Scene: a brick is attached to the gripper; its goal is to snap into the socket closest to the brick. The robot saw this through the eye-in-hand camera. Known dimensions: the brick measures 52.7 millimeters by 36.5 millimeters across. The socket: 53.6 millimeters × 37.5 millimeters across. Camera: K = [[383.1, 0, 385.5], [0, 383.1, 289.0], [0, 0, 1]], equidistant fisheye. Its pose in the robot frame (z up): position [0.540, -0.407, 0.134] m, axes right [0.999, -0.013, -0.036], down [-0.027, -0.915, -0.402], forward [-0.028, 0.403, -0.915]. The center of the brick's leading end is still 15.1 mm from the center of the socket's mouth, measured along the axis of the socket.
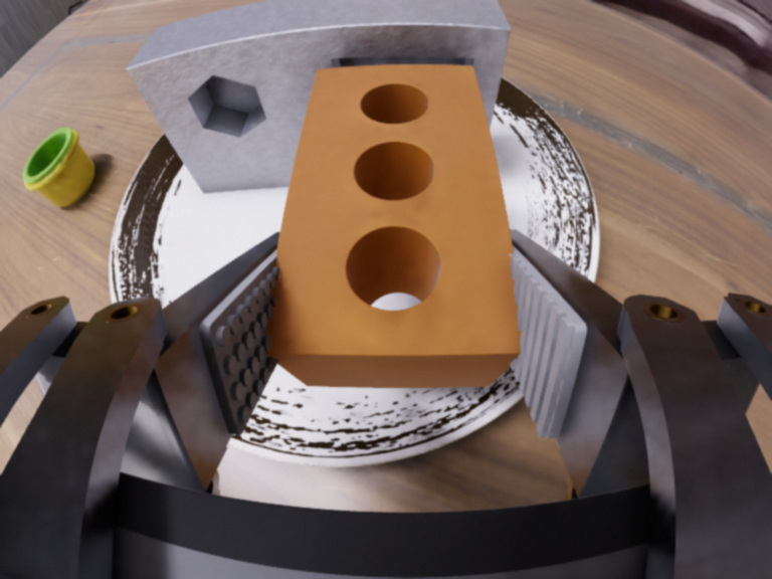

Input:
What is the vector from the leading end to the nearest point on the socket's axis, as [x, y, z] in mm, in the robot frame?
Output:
[2.5, -0.1, -6.2]
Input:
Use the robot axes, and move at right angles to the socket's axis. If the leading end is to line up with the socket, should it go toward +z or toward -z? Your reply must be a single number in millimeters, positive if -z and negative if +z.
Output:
6.2
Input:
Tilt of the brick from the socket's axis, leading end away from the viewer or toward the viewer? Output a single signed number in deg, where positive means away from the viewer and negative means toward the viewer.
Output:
1
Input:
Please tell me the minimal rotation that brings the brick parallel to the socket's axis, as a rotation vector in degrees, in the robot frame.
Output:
[1, 0, 0]
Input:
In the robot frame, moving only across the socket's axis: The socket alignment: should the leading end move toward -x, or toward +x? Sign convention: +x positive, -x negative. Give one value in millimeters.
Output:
2.5
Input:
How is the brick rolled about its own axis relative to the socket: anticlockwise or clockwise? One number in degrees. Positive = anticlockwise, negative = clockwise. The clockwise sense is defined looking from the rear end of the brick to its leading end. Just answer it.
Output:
1
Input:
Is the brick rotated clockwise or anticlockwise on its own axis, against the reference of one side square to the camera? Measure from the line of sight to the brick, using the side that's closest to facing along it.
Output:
Anticlockwise
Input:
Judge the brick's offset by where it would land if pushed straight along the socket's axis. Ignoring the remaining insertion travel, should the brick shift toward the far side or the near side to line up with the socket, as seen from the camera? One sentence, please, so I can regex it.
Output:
It should shift toward the far side.
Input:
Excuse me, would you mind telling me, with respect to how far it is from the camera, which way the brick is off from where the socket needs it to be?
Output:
Too near the camera
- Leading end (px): x=396, y=104
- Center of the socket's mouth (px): x=403, y=93
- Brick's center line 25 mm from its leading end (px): x=396, y=151
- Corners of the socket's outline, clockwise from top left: x=330, y=58, x=474, y=57, x=464, y=128, x=342, y=128
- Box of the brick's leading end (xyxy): [317, 64, 473, 142]
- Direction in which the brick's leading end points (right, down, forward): [0.02, -0.91, 0.42]
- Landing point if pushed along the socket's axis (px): x=396, y=81
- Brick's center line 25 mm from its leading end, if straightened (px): x=396, y=152
